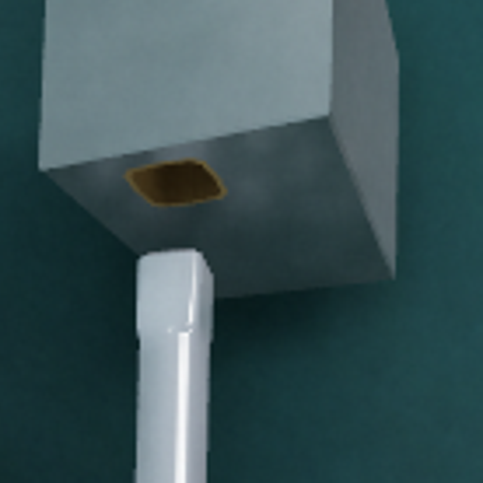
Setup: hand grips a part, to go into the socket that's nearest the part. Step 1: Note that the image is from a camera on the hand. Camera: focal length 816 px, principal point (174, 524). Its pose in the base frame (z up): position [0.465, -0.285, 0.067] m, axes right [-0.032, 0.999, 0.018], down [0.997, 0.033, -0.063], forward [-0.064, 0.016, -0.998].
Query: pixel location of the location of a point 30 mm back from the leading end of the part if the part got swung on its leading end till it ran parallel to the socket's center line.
(169, 464)
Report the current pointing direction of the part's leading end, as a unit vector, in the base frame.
[-1.00, -0.01, -0.07]
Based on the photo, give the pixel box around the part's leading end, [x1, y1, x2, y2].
[135, 243, 214, 278]
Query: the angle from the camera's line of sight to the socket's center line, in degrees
64 degrees
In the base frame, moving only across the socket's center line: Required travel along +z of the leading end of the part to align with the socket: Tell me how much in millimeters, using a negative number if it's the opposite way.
8.2
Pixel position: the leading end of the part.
(176, 261)
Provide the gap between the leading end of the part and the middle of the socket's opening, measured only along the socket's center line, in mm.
7.6 mm
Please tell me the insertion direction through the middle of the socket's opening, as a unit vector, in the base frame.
[-1.00, 0.00, 0.00]
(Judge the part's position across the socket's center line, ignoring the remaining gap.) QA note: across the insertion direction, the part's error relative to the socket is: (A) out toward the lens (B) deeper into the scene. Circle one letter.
B
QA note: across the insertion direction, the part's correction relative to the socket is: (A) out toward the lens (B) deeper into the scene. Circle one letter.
A
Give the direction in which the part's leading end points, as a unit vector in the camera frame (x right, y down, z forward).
[0.02, -0.99, 0.13]
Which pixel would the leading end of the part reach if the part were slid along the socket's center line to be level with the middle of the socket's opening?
(177, 211)
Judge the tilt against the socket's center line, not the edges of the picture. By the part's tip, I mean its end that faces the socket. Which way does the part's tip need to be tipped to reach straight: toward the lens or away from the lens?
Toward the lens, by 4°.
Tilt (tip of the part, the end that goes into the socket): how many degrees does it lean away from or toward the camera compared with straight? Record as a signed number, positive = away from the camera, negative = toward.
4°
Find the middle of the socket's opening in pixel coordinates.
(176, 184)
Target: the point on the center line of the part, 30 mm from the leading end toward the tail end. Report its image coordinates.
(171, 462)
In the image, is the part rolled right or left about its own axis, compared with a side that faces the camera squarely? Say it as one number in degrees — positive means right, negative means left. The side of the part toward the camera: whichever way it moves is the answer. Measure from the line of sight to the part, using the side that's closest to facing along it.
-16
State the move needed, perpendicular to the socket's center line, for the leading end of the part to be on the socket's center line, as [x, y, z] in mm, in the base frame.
[0.0, -0.4, 8.2]
